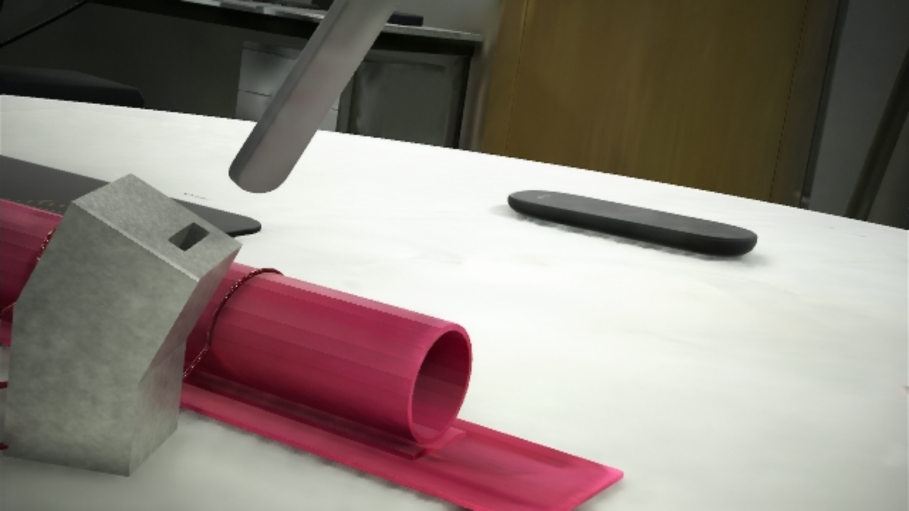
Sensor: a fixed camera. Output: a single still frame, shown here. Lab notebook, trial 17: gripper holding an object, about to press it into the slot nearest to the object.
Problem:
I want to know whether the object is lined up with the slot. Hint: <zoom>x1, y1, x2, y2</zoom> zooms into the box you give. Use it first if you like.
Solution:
<zoom>10, 0, 460, 450</zoom>
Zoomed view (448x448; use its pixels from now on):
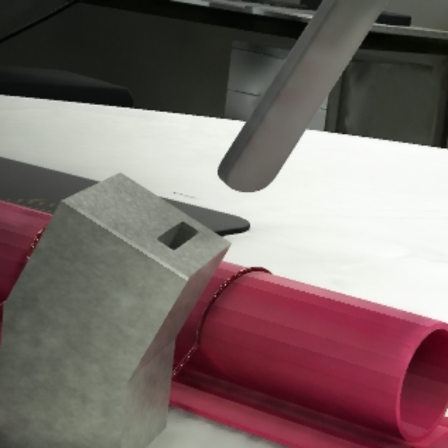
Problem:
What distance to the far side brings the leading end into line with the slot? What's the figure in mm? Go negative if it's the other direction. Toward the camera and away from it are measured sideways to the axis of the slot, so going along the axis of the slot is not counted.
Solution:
+2.9
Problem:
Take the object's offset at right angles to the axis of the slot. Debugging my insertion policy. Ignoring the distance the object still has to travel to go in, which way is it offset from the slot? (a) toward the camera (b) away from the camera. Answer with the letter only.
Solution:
a
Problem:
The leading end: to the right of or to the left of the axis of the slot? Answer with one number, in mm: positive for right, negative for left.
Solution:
+5.0
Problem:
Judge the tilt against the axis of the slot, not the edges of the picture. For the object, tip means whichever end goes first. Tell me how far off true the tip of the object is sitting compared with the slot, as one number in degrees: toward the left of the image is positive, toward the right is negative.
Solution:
2°
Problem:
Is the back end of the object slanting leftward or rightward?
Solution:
It slants rightward.
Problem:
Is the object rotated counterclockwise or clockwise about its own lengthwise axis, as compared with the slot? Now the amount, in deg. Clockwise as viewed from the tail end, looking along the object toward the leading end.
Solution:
Clockwise, 25°
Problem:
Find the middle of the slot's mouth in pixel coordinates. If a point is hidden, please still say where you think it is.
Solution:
(178, 235)
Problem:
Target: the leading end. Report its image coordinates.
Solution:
(237, 187)
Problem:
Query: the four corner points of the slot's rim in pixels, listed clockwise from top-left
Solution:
(155, 238), (182, 220), (200, 232), (174, 250)
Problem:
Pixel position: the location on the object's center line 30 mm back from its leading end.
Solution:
(321, 57)
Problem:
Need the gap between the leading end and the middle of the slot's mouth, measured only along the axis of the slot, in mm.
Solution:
15.5 mm
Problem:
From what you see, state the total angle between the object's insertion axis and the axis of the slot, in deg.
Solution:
2°
